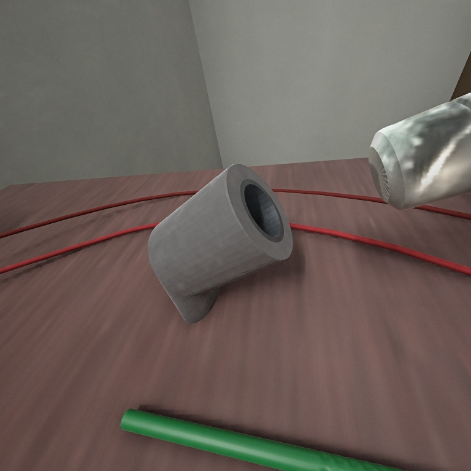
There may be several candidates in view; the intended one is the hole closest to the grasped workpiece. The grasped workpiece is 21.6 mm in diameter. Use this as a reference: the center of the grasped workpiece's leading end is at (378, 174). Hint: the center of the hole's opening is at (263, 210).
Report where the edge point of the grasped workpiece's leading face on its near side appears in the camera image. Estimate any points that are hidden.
(388, 173)
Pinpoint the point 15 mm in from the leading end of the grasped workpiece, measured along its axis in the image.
(449, 150)
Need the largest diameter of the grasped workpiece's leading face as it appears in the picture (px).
73 px
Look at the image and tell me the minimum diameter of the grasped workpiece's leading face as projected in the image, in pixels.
19 px
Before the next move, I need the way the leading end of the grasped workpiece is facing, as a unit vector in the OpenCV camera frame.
[-0.88, 0.27, 0.40]
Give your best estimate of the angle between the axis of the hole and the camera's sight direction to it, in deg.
67 degrees
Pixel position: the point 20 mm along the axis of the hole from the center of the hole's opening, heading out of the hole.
(311, 181)
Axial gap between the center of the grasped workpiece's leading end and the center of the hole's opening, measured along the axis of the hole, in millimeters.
36.3 mm
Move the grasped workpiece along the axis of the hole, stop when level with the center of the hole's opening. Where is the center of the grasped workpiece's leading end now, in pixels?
(267, 231)
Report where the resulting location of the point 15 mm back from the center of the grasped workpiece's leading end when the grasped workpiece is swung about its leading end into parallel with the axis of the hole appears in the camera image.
(449, 138)
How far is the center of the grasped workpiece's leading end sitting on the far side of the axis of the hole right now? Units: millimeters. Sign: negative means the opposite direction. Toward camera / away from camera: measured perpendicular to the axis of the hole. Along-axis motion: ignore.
-6.7
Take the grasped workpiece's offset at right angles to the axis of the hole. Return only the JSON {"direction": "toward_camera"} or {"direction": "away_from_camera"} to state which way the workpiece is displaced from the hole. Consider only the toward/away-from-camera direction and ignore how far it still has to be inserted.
{"direction": "toward_camera"}
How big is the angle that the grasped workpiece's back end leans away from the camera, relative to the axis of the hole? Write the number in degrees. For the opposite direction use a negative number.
9
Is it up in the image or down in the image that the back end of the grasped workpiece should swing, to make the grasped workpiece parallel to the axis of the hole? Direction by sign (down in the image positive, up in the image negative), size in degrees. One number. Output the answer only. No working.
-11
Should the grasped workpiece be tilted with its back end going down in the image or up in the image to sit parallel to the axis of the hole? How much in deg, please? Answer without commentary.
up, 11 degrees
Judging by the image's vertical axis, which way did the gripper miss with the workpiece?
Down
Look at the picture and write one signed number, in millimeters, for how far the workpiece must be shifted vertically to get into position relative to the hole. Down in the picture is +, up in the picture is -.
-7.7 mm
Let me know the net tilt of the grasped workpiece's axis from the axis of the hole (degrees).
14 degrees
